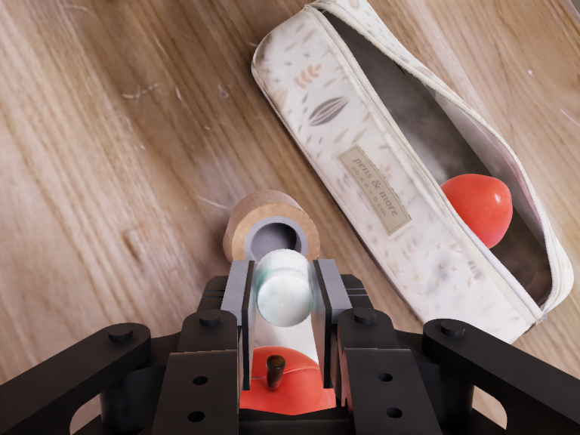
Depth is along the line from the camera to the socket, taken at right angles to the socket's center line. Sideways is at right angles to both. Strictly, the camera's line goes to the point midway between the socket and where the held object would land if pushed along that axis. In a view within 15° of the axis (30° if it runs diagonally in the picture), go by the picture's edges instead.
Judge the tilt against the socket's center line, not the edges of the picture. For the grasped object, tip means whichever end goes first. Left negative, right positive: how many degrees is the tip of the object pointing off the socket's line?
7°

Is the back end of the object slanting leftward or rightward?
It slants leftward.

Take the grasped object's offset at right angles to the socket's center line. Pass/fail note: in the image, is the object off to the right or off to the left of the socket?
Off to the left

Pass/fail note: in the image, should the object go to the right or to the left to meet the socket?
To the right

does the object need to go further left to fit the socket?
no
